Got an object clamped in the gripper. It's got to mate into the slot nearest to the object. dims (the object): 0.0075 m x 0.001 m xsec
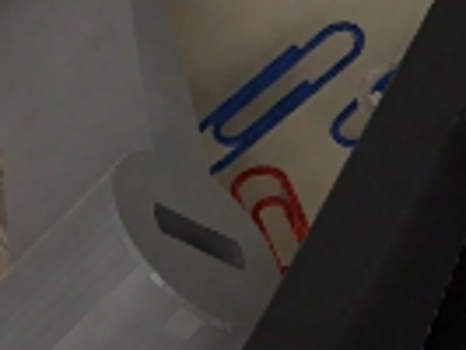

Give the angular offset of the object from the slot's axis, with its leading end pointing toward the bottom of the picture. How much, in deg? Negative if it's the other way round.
-12
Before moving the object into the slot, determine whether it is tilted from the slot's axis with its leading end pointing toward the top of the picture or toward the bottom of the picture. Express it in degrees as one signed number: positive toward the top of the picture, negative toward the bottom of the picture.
12
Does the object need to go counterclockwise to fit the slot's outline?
Yes
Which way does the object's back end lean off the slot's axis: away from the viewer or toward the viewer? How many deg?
0°
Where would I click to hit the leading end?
(366, 115)
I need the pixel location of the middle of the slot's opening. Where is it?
(200, 237)
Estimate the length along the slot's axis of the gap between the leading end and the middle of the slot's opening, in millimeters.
18
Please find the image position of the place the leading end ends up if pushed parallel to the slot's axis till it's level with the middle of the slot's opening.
(225, 248)
